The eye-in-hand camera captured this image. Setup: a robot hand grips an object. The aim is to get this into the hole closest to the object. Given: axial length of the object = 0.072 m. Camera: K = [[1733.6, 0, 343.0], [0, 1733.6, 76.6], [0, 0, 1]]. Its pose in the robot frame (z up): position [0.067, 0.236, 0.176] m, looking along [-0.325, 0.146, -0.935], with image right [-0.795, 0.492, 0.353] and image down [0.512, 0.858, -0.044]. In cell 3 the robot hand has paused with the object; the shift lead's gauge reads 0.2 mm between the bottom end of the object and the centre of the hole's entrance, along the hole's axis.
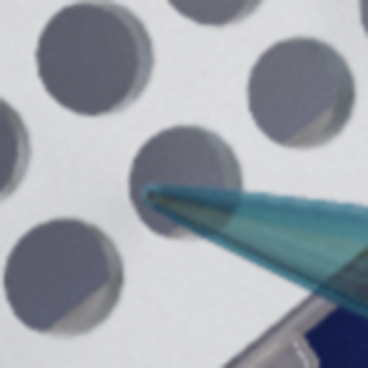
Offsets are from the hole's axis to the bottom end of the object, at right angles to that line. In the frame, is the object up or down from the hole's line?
It's down from the line in the frame.
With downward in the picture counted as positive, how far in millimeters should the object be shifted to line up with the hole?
-1 mm
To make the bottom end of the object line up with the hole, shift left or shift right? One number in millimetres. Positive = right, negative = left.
2
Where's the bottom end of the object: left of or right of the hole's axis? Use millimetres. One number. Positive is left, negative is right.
2
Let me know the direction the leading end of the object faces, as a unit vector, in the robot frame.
[0.09, -0.18, -0.98]
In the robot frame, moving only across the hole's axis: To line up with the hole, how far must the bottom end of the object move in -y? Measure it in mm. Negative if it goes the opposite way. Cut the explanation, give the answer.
-1
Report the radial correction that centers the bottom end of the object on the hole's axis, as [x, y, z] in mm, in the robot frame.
[-2.5, 0.7, 0.0]
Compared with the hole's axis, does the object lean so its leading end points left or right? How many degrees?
Left, 9.6 degrees
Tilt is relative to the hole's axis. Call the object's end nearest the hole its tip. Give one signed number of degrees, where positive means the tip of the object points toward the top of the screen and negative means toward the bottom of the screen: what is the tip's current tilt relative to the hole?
6.0
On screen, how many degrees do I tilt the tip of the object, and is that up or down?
6.0°, down
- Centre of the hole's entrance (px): (185, 183)
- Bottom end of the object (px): (150, 194)
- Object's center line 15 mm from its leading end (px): (251, 225)
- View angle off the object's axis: 25.0 degrees
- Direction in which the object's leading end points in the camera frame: [-0.50, -0.06, 0.86]
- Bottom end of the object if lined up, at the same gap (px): (186, 183)
